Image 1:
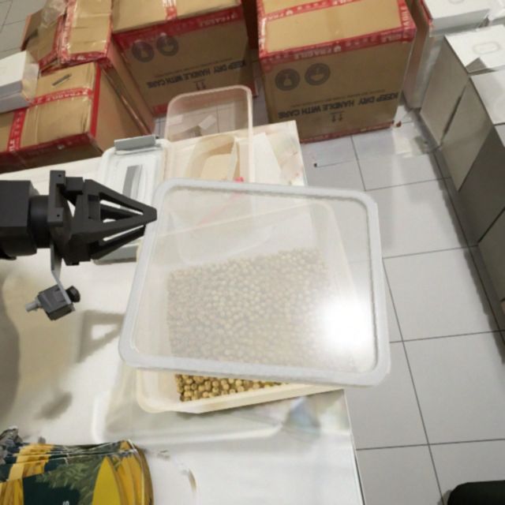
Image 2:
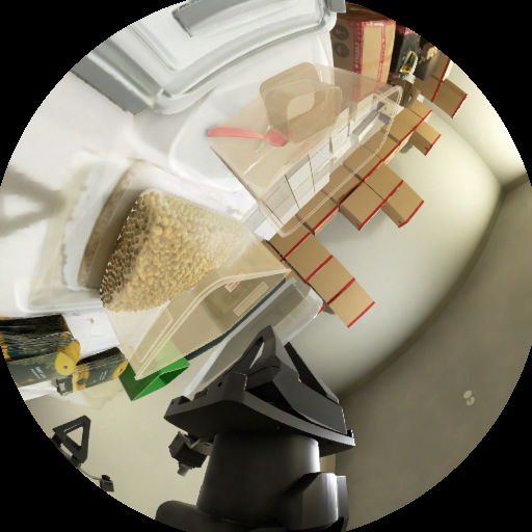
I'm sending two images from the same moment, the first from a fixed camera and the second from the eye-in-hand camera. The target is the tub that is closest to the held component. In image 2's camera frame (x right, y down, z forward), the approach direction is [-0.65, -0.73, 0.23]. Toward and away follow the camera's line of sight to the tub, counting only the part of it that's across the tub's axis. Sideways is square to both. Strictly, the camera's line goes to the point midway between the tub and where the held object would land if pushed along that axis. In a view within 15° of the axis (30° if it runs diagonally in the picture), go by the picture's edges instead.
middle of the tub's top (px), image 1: (241, 296)
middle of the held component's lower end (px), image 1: (259, 274)
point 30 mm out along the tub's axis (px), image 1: (235, 287)
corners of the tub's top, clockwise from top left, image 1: (136, 238), (329, 195), (380, 374), (135, 416)
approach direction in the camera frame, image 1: [0.18, 0.44, 0.88]
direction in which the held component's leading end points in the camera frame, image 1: [-0.01, 0.45, 0.89]
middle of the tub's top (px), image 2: (222, 321)
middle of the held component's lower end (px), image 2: (246, 327)
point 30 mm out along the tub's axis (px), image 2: (235, 337)
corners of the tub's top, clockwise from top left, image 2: (214, 280), (293, 269), (225, 332), (132, 383)
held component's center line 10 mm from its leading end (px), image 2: (251, 331)
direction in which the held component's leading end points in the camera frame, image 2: [-0.69, -0.72, 0.05]
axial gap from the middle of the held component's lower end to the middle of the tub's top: 28.7 mm
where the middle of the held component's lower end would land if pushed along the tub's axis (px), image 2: (235, 313)
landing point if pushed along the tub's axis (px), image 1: (263, 284)
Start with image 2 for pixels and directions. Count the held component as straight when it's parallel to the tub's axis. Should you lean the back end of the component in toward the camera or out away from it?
toward
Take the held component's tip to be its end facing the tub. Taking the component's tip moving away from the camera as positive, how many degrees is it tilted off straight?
-9°
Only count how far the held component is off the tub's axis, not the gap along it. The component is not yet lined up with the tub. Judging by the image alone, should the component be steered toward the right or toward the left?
Toward the left
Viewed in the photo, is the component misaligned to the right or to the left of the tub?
Right
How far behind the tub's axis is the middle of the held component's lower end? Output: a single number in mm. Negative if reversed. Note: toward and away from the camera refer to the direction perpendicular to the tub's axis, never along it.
+17.7
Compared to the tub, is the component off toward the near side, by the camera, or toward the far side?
Toward the far side, 17.7 mm.
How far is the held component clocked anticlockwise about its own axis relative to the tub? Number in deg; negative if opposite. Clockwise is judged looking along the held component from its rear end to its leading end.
-13
